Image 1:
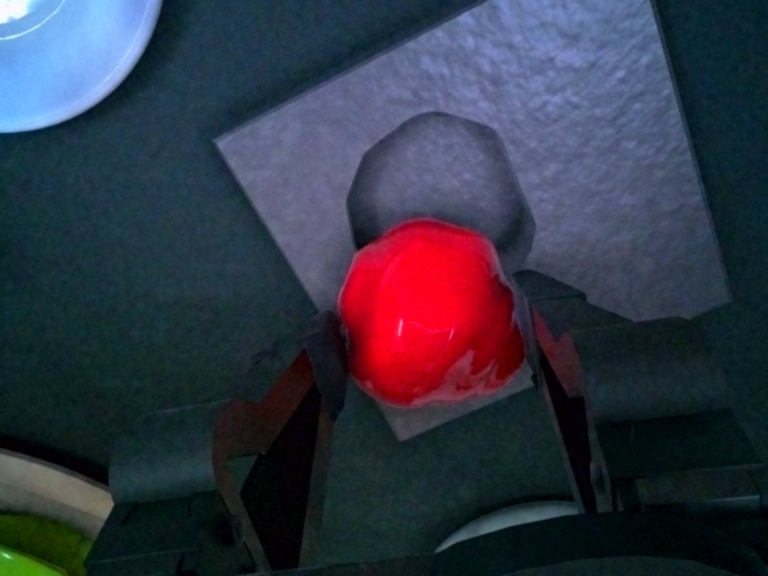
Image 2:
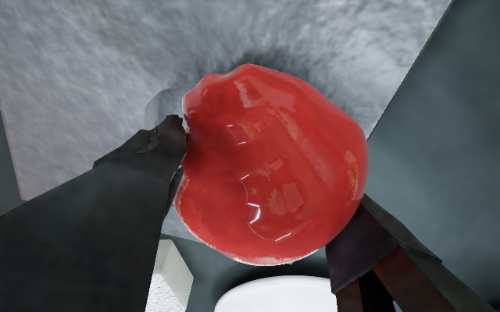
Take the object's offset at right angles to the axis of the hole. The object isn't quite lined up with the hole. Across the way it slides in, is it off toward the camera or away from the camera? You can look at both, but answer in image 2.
toward
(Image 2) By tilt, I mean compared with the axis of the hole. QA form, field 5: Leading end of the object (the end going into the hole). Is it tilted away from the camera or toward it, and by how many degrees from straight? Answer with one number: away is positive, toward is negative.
-4°
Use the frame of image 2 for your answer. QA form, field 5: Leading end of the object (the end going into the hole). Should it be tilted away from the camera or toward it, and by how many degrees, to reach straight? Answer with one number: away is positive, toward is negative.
4°
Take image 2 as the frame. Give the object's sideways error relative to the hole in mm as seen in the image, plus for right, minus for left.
+14.1 mm
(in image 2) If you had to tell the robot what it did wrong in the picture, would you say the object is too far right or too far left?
I'd say it's too far right.
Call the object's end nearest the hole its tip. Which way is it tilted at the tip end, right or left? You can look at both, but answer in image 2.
left
